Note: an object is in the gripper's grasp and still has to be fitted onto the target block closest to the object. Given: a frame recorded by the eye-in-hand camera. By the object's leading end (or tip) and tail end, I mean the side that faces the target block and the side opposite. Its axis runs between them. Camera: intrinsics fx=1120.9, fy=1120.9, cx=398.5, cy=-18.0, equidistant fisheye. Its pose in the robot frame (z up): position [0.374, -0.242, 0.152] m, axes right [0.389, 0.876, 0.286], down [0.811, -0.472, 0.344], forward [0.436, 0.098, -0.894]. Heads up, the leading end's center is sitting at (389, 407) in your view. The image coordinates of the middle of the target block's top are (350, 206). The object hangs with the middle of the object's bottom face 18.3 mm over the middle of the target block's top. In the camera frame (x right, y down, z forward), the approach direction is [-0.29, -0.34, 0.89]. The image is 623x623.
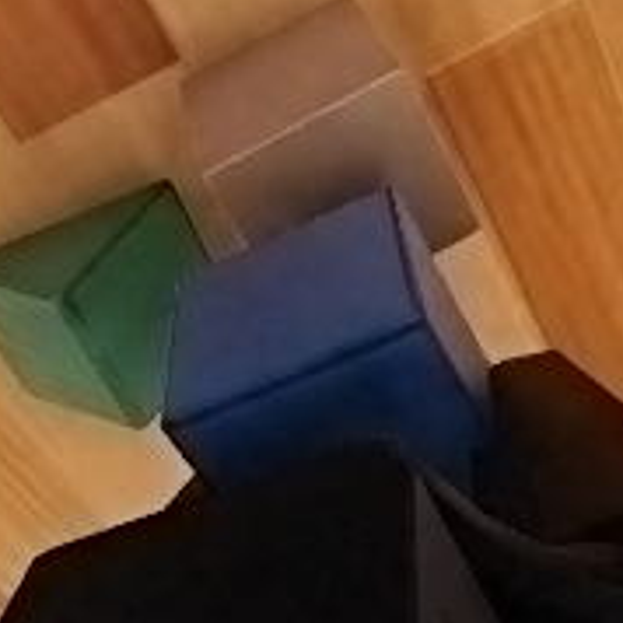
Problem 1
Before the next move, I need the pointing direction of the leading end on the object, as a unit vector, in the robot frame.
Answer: [0.14, 0.13, -0.98]
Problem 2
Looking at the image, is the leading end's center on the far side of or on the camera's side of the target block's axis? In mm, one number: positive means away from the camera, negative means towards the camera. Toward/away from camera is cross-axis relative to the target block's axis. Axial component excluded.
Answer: 18.9
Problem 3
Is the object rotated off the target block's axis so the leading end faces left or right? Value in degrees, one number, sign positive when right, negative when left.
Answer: 8.5
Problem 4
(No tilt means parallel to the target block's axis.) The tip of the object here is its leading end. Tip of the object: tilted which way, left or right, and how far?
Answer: 8.5° to the right
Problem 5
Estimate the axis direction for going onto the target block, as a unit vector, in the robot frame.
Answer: [0.00, 0.00, -1.00]
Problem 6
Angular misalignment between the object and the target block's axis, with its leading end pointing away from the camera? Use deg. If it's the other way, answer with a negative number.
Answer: 7.3
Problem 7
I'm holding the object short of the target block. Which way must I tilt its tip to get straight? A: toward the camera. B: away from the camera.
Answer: A
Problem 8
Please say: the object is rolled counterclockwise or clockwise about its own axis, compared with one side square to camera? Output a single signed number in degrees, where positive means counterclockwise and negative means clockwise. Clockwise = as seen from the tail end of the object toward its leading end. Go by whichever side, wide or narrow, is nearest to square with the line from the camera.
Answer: 17.6
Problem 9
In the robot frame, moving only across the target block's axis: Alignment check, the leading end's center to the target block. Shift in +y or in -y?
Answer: +y
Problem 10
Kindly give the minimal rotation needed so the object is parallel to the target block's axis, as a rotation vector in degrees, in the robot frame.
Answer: [-8, 8, 0]
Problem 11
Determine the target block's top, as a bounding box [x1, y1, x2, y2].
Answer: [197, 64, 488, 332]
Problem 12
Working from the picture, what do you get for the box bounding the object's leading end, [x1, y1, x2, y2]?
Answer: [174, 179, 569, 579]
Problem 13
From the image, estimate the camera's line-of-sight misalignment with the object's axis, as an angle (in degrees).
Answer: 38.9
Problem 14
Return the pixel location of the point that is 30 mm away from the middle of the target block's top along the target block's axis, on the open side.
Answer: (418, 344)
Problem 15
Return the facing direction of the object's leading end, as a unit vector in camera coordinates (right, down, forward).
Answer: [-0.11, -0.29, 0.95]
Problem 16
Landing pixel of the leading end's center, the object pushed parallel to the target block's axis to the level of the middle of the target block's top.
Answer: (353, 324)
